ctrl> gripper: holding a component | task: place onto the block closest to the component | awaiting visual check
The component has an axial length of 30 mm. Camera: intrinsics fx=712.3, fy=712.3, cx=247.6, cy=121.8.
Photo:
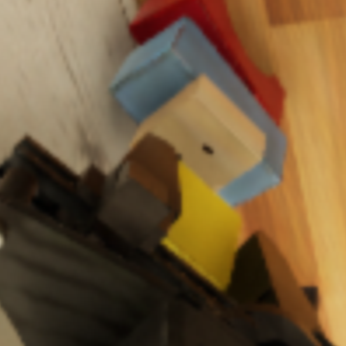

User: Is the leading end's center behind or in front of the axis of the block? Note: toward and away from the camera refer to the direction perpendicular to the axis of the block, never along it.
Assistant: behind

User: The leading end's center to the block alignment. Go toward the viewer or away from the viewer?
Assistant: toward

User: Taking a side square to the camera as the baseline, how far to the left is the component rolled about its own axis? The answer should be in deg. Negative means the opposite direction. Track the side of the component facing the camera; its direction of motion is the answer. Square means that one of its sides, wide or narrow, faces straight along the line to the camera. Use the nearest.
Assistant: -27
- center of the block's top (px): (195, 153)
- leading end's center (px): (174, 210)
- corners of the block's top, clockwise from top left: (127, 146), (193, 93), (263, 160), (196, 207)
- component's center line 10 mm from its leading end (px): (166, 233)
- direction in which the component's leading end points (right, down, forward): [0.15, -0.51, 0.85]
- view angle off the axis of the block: 36°
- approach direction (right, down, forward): [0.13, -0.52, 0.85]
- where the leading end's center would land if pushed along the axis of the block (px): (188, 171)
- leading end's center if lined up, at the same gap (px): (181, 192)
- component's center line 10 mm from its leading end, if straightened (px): (167, 233)
